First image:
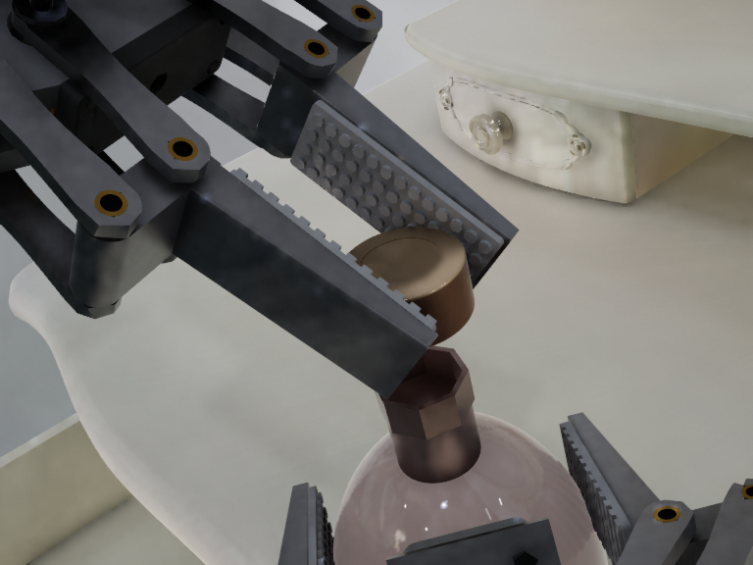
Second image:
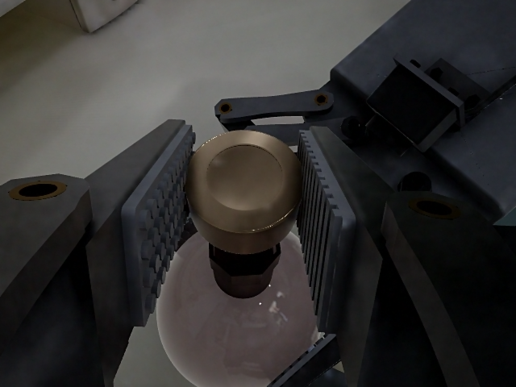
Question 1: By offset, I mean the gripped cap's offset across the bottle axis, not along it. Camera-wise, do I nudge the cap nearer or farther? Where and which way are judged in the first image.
farther
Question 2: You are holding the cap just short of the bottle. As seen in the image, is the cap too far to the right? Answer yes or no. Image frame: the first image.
Yes
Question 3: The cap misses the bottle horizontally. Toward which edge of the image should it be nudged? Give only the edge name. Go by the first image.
left
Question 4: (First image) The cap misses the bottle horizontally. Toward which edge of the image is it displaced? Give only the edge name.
right
